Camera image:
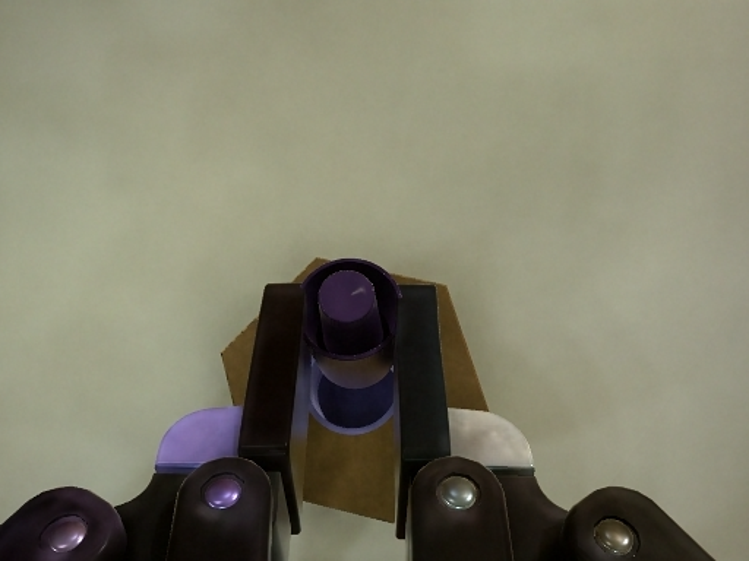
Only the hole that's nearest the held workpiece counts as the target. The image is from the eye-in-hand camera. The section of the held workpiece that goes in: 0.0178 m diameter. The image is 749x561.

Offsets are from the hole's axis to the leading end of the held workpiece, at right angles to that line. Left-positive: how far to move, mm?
1.7 mm

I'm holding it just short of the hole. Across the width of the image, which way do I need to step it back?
To the left.

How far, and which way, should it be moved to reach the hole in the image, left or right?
1.7 mm left

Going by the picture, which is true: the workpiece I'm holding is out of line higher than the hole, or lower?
higher

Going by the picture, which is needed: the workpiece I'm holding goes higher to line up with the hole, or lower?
lower

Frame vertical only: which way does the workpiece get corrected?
Toward the bottom

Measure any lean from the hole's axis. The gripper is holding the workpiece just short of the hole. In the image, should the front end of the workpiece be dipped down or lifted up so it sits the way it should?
up

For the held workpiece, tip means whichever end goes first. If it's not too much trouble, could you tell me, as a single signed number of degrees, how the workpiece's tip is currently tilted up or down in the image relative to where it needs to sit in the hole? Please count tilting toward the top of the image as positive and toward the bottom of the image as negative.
-8°
